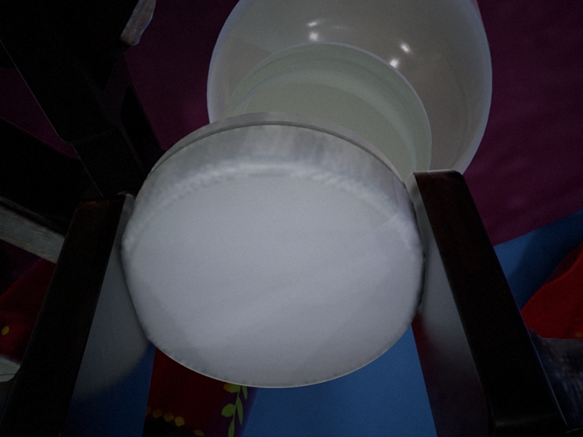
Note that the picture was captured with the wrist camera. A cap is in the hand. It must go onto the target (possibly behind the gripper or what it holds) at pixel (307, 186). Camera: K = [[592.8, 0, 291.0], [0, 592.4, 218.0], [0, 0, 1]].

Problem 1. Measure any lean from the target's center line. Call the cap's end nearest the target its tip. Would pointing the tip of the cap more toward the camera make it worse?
Yes
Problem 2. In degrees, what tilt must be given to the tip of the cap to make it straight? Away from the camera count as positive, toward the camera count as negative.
+3°
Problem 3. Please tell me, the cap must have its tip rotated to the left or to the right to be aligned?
To the right.
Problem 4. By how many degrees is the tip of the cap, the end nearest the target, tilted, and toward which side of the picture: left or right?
13° to the left
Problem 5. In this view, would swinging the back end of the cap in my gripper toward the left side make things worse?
No
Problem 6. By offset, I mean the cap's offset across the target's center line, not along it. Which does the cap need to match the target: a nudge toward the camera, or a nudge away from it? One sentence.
It needs a nudge toward the camera.
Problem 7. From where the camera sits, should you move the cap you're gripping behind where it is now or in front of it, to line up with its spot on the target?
In front
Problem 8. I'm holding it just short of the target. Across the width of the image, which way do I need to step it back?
To the right.
